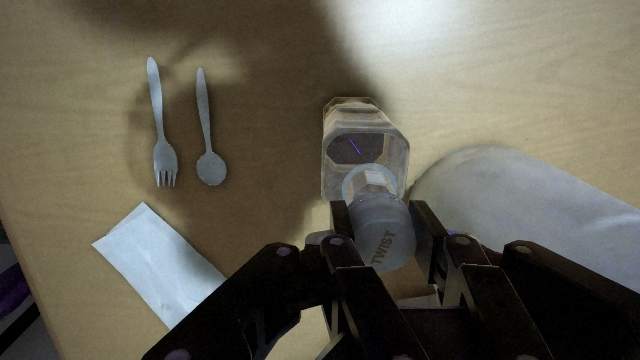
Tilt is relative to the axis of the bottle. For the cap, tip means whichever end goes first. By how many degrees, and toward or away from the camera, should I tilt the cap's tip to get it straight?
9 degrees, away from the camera.
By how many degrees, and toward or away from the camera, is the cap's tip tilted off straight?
9 degrees, toward the camera.
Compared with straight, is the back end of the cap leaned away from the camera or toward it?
Away from the camera
